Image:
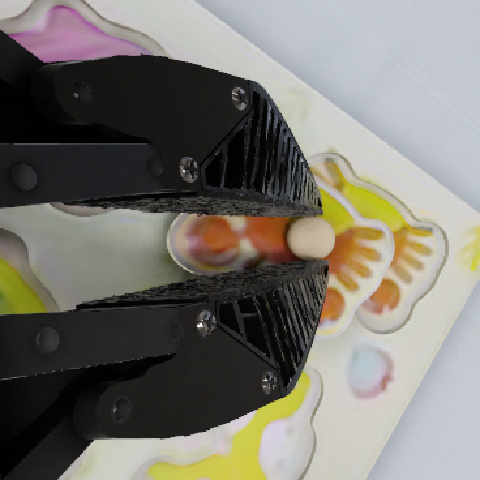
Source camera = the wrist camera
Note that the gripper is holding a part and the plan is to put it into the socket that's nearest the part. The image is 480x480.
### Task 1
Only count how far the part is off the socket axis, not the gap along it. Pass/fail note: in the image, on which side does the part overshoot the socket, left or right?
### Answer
Left
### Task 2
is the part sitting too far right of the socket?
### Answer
no
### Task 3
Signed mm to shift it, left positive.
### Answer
-24 mm
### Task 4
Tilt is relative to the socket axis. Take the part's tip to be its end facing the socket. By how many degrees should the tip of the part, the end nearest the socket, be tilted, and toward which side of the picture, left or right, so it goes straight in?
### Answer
7° to the right
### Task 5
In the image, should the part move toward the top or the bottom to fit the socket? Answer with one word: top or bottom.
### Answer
bottom
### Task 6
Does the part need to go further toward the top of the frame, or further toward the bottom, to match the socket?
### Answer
Further toward the bottom
